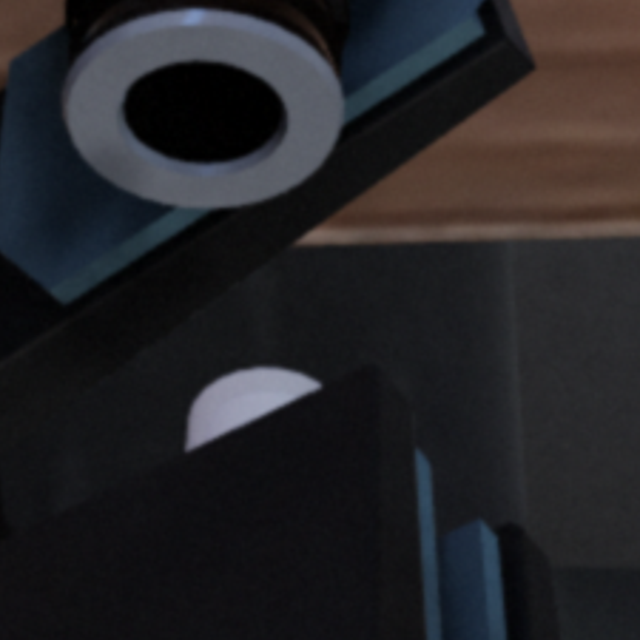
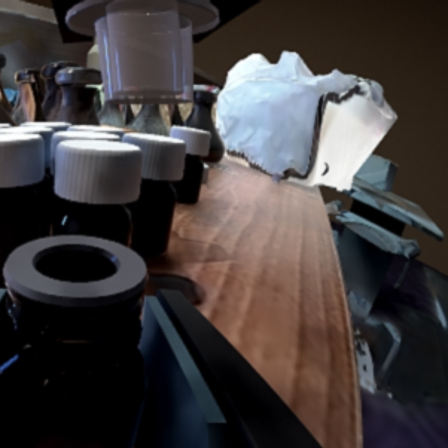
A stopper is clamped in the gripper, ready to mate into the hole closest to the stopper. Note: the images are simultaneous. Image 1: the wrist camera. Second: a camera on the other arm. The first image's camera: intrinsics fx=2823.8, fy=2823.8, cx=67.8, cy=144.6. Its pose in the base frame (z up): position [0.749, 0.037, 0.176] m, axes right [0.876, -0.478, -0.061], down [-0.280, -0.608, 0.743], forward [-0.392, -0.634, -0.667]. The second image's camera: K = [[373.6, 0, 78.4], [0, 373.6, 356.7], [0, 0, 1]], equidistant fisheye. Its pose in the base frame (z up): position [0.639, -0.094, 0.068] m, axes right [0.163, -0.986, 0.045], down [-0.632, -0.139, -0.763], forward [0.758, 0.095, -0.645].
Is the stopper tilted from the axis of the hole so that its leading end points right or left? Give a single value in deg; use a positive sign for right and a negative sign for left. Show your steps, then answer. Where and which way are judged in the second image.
Leading end at (149, 101)
10 mm back along its center line: (143, 22)
If it were straight, that would be at (156, 21)
The difference has a component of 12.2 px left
At about 9.11 px/mm, that's 12.2 / 9.11 = 1.3 mm
Its rear end leans asin(1.3 / 10) = 7° that way, so its leading end points right
So: 7
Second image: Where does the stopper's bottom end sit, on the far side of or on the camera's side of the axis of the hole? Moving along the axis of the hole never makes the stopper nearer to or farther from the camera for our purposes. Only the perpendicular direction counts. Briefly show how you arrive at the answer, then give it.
The second image: leading end at (149, 101), hole at (76, 261)
The first image: leading end at (266, 423), hole at (202, 119)
Let g be the gap along the axis, d the offset away from the second image's camera, and s the offset to the right in the second image
s ≈ 7.2 mm
In the second image it looks 19.4 mm out along the axis: 0.9 g + 0.43 d - 0.03 s = 19.4
In the first image it looks 4.9 mm across the axis (right is positive): 0.85 d + 0.53 s = 4.9
Solving: g = 21.2 mm, d = 1.3 mm
So: Far side
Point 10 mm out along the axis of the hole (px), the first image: (197, 232)
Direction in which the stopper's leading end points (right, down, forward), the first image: [0.05, -0.62, 0.78]
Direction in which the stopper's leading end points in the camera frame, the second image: [0.08, 0.83, 0.56]
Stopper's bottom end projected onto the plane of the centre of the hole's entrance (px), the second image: (131, 262)
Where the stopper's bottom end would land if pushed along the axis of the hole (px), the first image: (270, 175)
